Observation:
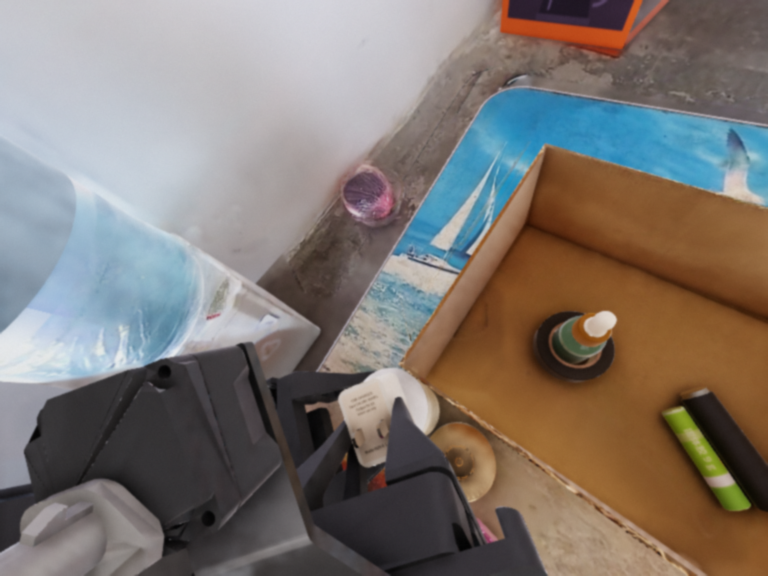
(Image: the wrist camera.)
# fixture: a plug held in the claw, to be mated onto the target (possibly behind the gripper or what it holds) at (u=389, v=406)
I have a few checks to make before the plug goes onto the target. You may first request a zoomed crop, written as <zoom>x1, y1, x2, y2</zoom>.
<zoom>310, 330, 460, 480</zoom>
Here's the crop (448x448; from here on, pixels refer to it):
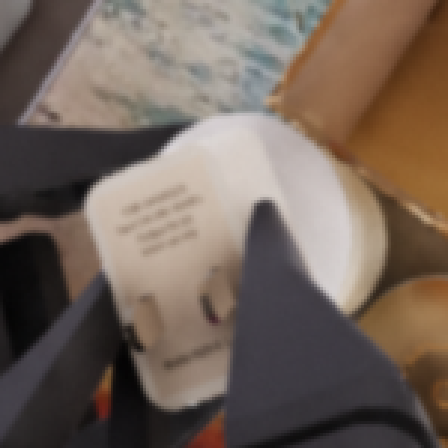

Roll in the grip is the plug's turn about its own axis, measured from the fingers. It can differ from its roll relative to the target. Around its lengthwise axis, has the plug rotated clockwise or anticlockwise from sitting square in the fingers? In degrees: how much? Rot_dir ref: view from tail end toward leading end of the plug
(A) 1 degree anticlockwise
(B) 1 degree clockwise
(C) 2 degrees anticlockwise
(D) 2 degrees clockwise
C

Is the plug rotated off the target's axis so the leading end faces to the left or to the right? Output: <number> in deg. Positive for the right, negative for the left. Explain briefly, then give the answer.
Leading end at (233, 229)
50 mm back along its center line: (178, 277)
If it were straight, that would be at (167, 219)
The difference has a component of 10.9 px to the right
At about 5.69 px/mm, that's 10.9 / 5.69 = 1.9 mm
Its tail end leans asin(1.9 / 50) = 2° that way, so its leading end points to the left
=> -2

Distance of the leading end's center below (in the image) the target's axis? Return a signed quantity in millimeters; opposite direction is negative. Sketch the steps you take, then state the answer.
Leading end at (233, 229), target at (237, 229)
Gap along the axis ≈ 4.7 mm
Pushed straight on, it lands at (238, 229)
Its miss has a component of 0.8 px toward the bottom of the picture
Scale that way ≈ 4.8 px/mm
Offset = 0.8 / 4.8 = 0.2 mm
=> 0.2

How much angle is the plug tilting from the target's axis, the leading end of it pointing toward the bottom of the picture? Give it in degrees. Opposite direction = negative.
-10
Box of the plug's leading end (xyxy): [148, 120, 324, 342]
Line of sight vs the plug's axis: 14 degrees
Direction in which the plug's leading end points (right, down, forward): [0.20, 0.19, 0.96]
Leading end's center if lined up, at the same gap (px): (232, 228)
